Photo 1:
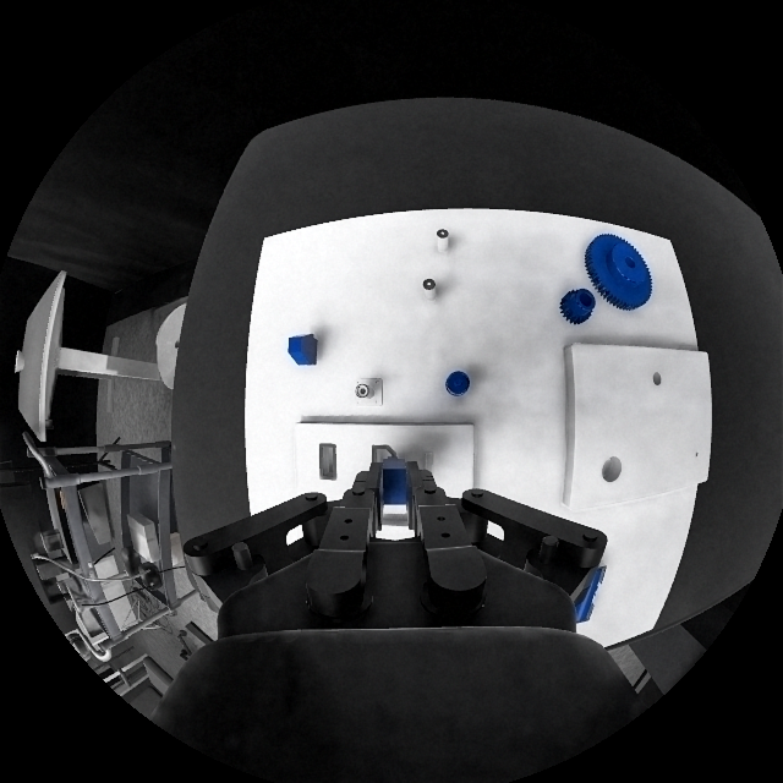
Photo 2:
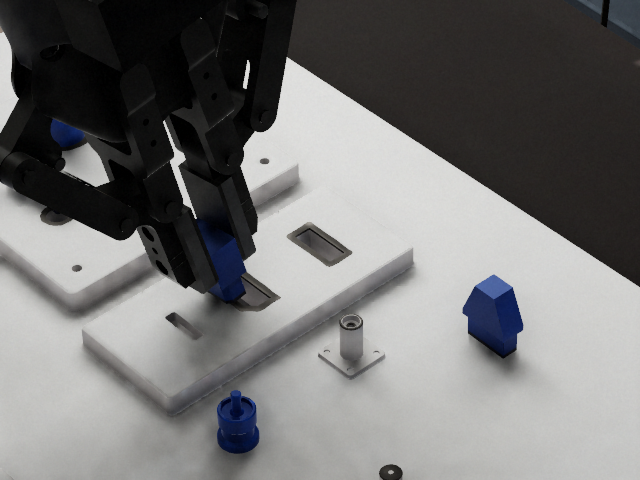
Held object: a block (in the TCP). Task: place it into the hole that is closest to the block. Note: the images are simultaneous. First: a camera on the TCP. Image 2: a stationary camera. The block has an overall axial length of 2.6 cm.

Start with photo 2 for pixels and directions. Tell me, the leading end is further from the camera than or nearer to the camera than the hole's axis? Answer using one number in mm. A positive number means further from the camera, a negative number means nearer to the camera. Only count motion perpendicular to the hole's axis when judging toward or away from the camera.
-2.3
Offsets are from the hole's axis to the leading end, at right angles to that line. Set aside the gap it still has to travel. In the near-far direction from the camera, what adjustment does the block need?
Move it farther from the camera.
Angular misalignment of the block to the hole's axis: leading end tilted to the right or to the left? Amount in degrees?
Right, 13°
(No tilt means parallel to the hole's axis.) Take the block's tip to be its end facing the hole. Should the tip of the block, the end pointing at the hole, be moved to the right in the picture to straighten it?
No
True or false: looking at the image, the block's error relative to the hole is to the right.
False
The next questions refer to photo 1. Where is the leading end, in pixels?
(394, 469)
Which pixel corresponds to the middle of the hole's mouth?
(383, 464)
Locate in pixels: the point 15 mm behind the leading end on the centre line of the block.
(394, 479)
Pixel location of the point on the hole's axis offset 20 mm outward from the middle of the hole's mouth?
(376, 470)
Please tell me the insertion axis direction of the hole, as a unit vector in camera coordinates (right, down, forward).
[0.17, 0.07, 0.98]
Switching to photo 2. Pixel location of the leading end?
(224, 290)
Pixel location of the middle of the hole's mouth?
(243, 291)
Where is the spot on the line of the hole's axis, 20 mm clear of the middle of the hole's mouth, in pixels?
(241, 249)
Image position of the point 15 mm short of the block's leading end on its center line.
(212, 260)
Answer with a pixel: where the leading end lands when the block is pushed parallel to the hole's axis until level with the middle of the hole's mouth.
(224, 296)
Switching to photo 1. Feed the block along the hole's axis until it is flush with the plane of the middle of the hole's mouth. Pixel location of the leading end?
(394, 468)
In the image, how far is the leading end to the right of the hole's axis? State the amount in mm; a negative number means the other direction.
6.9
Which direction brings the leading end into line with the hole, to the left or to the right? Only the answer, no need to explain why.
Left
